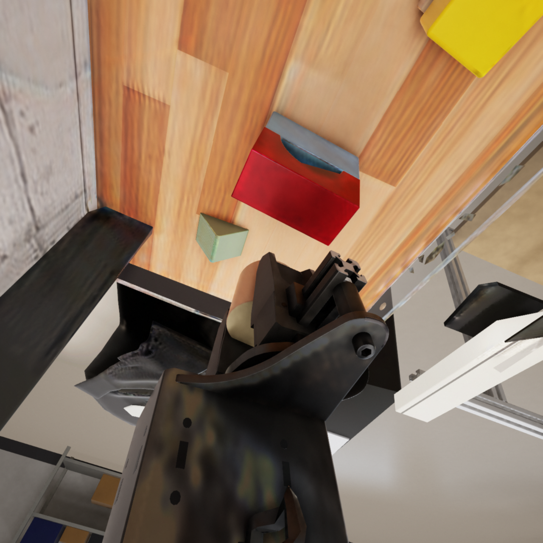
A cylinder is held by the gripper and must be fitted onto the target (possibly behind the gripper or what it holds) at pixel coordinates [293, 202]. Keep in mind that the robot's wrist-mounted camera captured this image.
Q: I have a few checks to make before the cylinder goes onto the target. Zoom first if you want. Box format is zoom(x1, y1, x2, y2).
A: zoom(170, 120, 400, 350)
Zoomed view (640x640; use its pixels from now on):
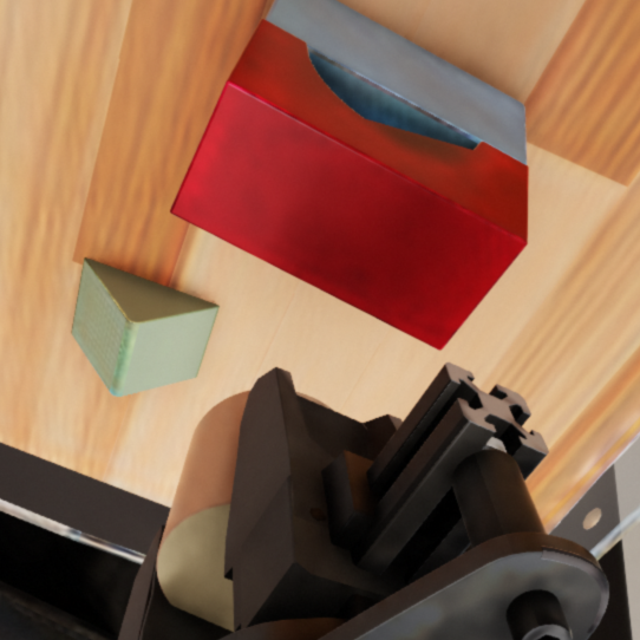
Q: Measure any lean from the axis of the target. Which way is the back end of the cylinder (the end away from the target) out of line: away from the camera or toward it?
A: Toward it
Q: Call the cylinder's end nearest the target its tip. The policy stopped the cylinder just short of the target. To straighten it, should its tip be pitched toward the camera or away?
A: Its tip should be pitched toward the camera.
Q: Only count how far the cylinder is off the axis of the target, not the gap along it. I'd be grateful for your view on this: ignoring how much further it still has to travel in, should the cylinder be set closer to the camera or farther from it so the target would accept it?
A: closer
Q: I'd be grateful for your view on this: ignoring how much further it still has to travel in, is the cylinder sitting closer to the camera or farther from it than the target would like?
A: farther
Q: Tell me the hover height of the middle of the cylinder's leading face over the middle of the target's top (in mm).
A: 38.4 mm
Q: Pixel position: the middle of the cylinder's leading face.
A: (275, 458)
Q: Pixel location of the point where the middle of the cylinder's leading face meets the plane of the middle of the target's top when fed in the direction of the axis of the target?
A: (311, 322)
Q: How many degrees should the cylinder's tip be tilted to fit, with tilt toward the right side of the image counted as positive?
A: 3°
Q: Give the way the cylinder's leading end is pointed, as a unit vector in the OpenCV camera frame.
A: [0.10, -0.58, 0.81]
